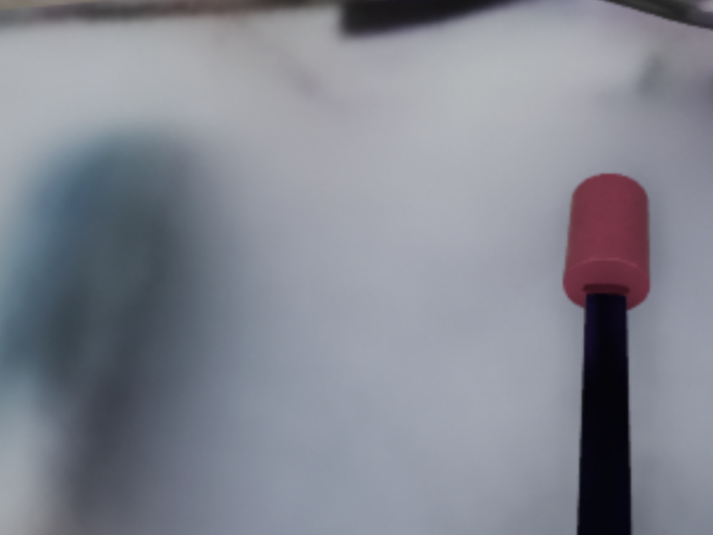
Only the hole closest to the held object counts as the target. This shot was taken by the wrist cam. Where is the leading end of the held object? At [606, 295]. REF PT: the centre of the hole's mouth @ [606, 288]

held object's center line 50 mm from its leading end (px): [606, 497]
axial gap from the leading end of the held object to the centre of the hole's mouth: 0.46 cm
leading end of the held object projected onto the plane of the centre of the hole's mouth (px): [606, 281]
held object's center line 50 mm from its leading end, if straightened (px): [597, 497]

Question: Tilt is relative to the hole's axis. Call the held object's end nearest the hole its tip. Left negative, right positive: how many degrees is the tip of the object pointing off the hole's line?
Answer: -1.9°

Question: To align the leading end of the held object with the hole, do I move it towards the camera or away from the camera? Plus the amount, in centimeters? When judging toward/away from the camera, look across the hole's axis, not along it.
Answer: away, 0.28 cm

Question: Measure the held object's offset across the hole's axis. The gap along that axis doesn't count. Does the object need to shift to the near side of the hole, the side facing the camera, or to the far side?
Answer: far
